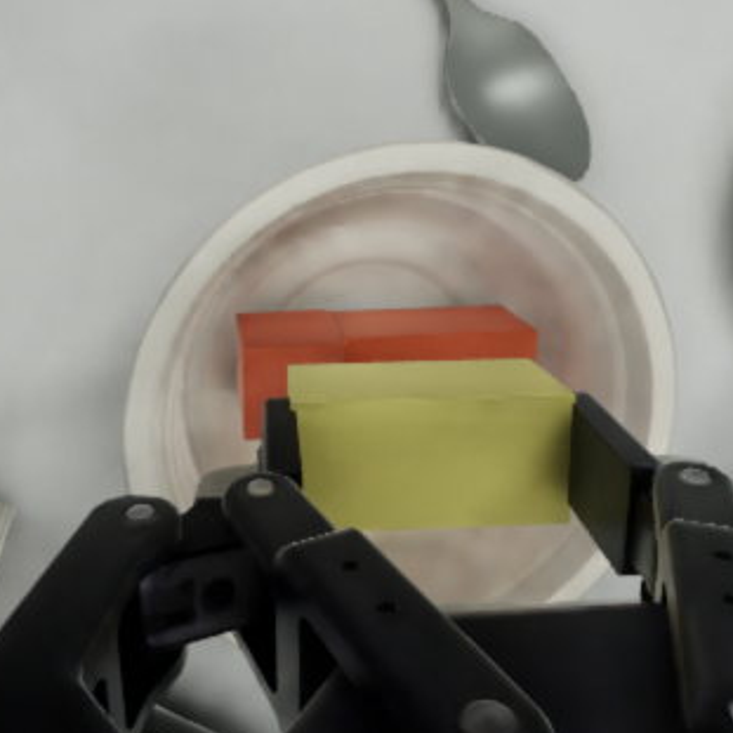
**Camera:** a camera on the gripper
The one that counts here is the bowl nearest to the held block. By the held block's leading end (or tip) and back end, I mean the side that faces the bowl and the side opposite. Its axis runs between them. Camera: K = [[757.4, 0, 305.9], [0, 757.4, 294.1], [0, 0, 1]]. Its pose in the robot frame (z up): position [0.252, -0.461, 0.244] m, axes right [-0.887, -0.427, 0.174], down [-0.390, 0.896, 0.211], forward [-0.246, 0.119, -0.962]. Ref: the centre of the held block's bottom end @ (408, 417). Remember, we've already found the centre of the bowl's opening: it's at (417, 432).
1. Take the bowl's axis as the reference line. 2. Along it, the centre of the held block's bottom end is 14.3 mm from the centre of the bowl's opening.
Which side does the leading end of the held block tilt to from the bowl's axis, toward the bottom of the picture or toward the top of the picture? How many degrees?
2.0 degrees down

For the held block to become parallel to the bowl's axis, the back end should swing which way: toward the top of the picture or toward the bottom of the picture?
down

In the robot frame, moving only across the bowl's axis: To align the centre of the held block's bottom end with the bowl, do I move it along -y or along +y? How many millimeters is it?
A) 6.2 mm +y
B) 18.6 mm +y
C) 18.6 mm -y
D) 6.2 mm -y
A

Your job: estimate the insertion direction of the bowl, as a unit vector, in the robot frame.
[0.00, 0.00, -1.00]

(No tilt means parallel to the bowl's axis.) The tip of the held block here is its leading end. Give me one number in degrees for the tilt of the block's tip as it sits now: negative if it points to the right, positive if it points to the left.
-7.1°

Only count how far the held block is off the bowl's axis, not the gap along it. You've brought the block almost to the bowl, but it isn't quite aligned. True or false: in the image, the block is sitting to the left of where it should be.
True

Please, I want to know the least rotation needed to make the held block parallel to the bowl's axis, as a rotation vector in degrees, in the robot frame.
[1, -7, 0]

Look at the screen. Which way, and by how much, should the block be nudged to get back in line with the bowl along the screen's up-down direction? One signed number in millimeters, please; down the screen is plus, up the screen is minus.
+10.4 mm

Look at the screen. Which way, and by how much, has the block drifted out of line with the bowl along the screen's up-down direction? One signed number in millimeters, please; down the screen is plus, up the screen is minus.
-10.4 mm

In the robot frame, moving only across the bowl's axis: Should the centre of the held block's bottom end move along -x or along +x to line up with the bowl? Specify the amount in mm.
11.1 mm -x

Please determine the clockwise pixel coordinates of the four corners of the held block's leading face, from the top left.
(287, 364), (529, 357), (524, 469), (289, 477)

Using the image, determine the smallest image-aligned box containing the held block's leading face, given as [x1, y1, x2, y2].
[287, 357, 529, 477]

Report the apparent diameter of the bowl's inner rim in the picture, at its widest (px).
518

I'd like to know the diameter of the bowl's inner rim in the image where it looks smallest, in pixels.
464

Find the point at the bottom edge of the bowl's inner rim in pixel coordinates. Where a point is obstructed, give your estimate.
(409, 659)

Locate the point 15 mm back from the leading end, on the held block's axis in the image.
(420, 440)

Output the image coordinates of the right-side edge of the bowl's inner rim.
(652, 416)

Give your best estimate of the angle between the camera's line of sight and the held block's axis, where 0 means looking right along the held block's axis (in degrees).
22.2

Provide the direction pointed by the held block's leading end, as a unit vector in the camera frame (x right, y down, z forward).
[-0.05, -0.18, 0.98]

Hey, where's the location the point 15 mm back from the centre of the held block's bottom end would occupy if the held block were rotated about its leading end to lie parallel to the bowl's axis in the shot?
(428, 442)

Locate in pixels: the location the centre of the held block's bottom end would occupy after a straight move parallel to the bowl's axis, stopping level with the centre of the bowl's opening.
(392, 398)
